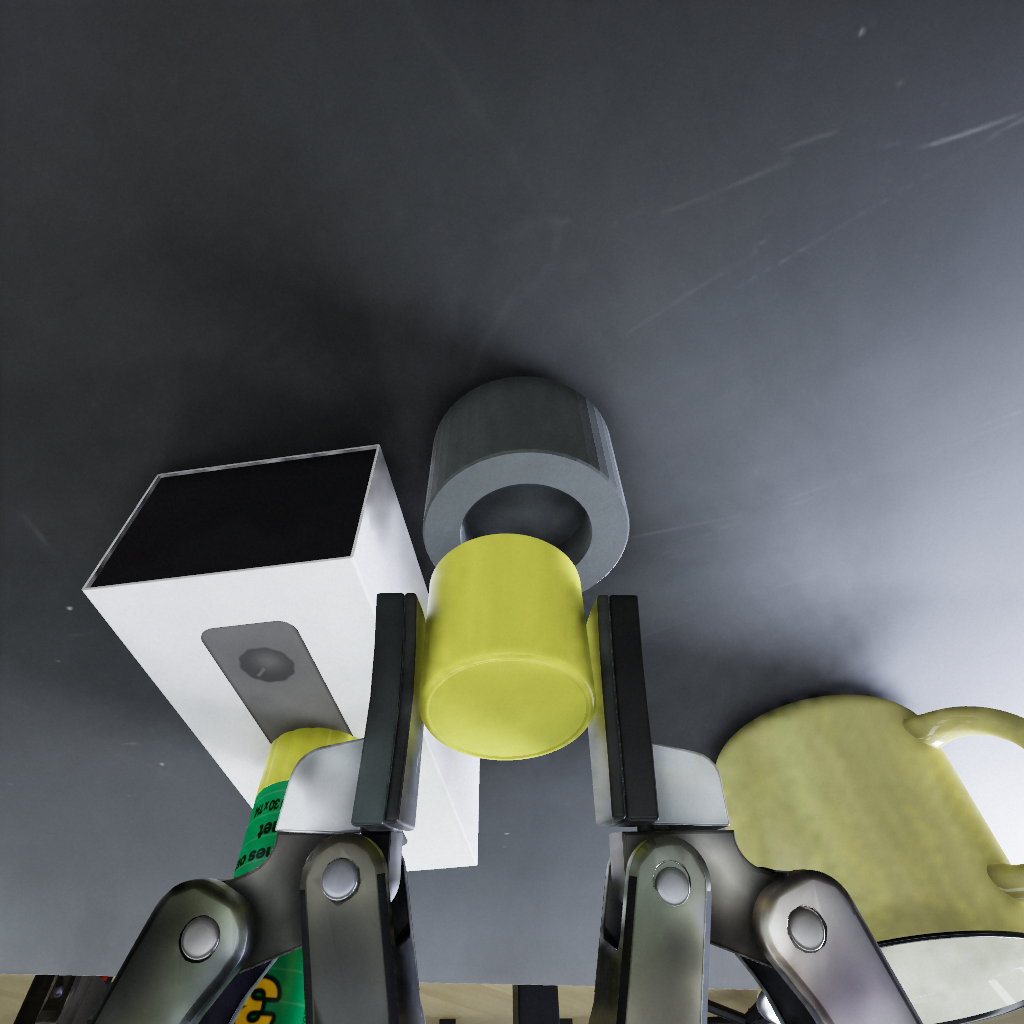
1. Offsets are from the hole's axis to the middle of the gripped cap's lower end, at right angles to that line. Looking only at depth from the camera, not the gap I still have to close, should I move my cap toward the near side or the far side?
Toward the far side.

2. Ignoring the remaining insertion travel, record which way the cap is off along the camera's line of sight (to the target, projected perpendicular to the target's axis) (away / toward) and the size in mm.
Toward, 8.5 mm

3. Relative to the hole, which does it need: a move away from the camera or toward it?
away

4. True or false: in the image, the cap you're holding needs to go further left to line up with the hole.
False

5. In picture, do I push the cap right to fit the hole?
Yes

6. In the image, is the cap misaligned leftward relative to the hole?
Yes
